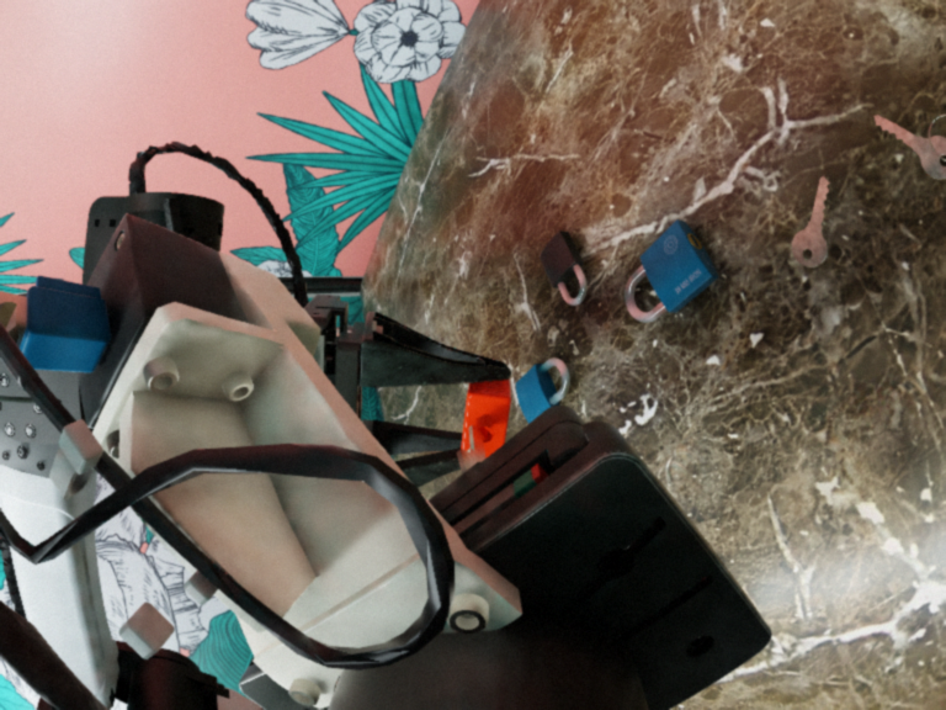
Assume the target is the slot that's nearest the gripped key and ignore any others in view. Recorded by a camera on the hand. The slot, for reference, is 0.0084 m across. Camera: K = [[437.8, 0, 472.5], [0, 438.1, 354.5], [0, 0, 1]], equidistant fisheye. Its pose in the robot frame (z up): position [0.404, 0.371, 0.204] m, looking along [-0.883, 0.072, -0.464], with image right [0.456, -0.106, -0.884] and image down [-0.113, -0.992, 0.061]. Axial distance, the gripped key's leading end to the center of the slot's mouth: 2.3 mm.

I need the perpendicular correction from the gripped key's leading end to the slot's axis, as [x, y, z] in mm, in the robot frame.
[0.8, -4.1, -3.8]
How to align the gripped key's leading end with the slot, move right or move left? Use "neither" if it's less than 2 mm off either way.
Right
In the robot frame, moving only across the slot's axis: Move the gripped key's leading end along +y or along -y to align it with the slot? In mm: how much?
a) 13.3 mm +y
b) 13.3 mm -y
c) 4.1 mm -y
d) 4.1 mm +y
c
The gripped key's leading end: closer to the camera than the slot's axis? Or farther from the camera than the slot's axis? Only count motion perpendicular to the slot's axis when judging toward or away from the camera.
Closer
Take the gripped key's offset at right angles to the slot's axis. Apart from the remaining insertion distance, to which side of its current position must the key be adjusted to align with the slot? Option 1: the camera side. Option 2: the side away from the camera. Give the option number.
2
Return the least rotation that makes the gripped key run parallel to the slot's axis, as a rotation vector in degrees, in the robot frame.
[-1, -5, -1]
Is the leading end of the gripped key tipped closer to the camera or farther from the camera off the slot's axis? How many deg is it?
1.4° farther
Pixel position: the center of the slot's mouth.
(484, 434)
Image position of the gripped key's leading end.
(475, 429)
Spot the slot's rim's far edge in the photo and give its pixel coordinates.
(483, 442)
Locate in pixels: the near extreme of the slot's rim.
(485, 426)
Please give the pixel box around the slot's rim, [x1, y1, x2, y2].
[475, 426, 493, 442]
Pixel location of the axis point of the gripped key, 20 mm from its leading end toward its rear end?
(477, 448)
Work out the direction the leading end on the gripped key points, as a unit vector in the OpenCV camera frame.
[-0.04, -0.25, 0.97]
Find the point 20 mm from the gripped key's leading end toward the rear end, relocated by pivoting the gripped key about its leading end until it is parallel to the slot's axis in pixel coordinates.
(472, 449)
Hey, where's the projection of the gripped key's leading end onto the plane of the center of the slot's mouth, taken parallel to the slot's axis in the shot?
(475, 426)
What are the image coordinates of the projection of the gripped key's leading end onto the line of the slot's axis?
(484, 436)
